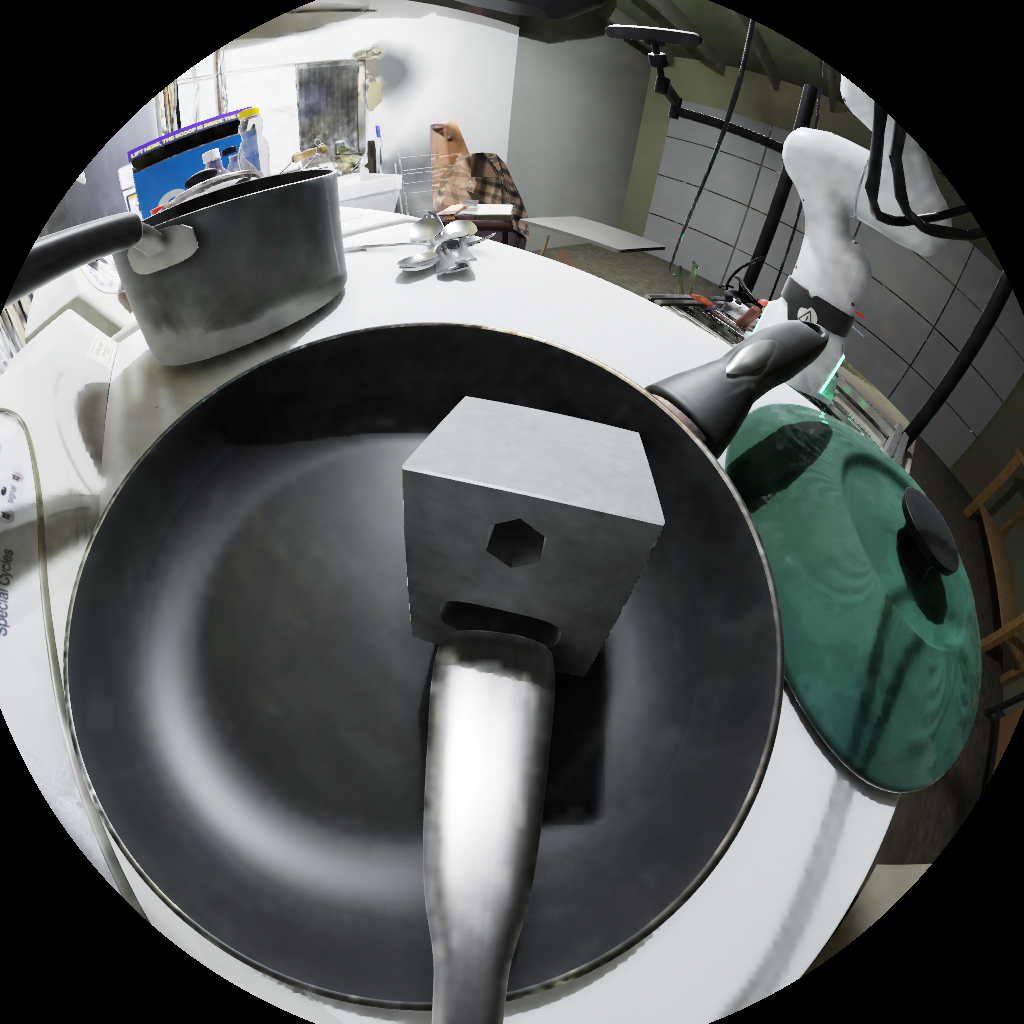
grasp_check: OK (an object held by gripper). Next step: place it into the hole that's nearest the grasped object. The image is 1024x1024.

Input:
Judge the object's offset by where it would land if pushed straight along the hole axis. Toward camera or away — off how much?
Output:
2 mm away from the camera.
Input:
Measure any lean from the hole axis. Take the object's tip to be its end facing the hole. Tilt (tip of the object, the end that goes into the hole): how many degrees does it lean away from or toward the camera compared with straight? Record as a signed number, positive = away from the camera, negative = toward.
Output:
6°
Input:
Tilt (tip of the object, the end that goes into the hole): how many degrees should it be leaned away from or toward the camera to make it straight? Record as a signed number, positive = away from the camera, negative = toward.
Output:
-6°
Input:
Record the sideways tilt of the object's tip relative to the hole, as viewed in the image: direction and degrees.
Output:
Left, 7°
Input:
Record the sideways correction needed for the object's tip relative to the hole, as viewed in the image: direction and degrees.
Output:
Right, 7°
